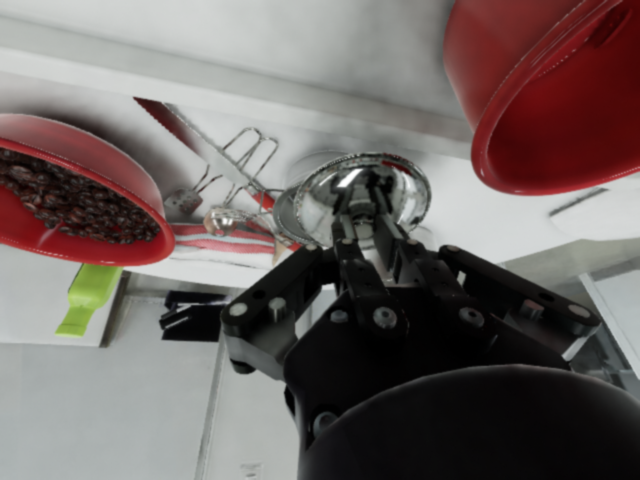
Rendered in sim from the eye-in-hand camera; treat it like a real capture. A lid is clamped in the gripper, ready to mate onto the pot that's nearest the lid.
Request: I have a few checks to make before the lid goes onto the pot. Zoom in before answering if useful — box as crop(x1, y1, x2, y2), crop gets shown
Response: crop(290, 0, 640, 350)
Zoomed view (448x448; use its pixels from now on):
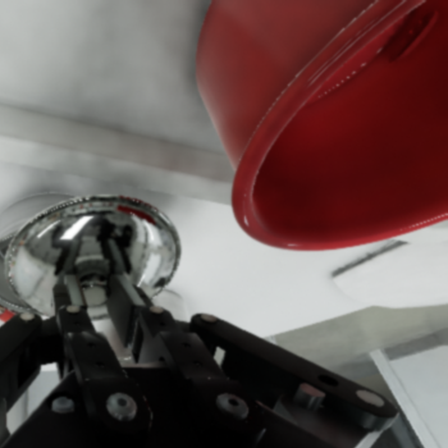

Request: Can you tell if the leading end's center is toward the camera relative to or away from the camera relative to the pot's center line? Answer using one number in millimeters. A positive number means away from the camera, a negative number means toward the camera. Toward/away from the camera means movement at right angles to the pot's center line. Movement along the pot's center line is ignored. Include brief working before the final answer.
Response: Leading end at [90, 269], pot at [51, 280]
Gap along the axis ≈ 17.5 mm
Pushed straight on, it lands at [87, 245]
Its miss has a component of 32.1 px toward the camera
Scale that way ≈ 0.99 px/mm
Offset = 32.1 / 0.99 = 32.4 mm
=> -32.4

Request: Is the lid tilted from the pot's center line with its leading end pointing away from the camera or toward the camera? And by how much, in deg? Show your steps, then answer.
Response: If it were straight, the lid would be seen about 53° from end-on
It's seen about 46° from end-on
Its tail end leans 53 - 46 = 7° toward the camera, so its leading end points away from the camera
=> away, 7°

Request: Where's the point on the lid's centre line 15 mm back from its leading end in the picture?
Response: [93, 289]

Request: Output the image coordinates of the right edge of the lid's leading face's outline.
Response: [178, 261]

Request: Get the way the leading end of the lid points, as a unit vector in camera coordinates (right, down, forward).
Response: [0.00, -0.79, 0.62]
